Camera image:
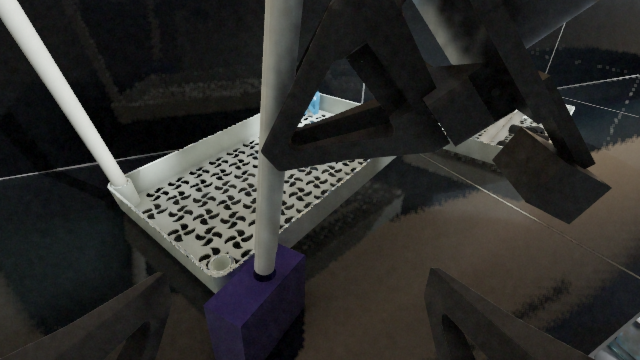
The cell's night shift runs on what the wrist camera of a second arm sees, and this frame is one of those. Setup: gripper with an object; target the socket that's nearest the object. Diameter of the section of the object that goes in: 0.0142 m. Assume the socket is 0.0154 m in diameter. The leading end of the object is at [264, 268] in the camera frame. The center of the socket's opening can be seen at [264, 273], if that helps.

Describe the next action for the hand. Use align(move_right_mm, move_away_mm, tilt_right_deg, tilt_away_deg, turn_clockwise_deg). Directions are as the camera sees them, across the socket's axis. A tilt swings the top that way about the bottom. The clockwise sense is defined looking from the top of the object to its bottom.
align(0.1, 3.8, -6, 2, 0)

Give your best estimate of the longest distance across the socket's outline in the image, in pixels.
24 px

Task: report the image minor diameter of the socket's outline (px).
17 px

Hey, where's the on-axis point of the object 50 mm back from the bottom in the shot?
[268, 205]

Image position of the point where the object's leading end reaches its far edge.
[263, 261]

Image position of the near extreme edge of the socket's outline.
[265, 282]

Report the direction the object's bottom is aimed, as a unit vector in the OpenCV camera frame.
[-0.14, 0.85, 0.50]

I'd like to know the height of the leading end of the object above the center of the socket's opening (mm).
8.1 mm

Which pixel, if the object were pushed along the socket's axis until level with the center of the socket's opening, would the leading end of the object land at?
[264, 277]

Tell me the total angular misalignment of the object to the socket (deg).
6°
